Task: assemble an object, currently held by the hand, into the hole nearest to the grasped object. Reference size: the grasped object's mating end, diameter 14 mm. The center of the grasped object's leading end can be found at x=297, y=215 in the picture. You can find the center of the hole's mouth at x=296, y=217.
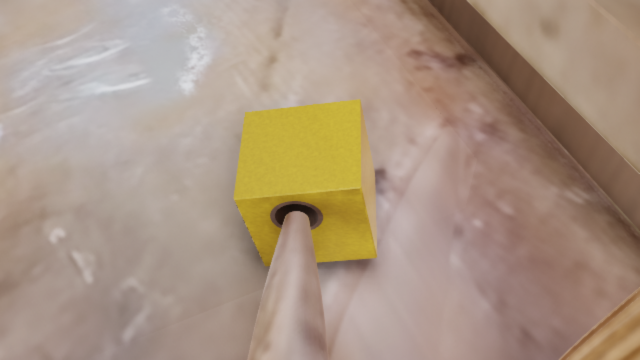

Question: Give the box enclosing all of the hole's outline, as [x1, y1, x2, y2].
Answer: [274, 204, 318, 229]
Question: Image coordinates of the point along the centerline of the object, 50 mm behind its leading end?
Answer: x=289, y=335
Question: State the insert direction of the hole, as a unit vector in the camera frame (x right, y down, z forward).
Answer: [0.03, -0.78, 0.63]
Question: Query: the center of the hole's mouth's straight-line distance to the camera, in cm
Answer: 25.4 cm
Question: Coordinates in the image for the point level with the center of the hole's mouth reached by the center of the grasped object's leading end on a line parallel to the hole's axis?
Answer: x=297, y=201
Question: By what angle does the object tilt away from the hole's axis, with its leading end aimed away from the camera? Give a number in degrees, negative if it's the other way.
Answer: 9
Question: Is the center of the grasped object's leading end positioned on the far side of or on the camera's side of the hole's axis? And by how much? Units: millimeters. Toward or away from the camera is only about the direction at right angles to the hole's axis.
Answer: camera's side, 9.7 mm
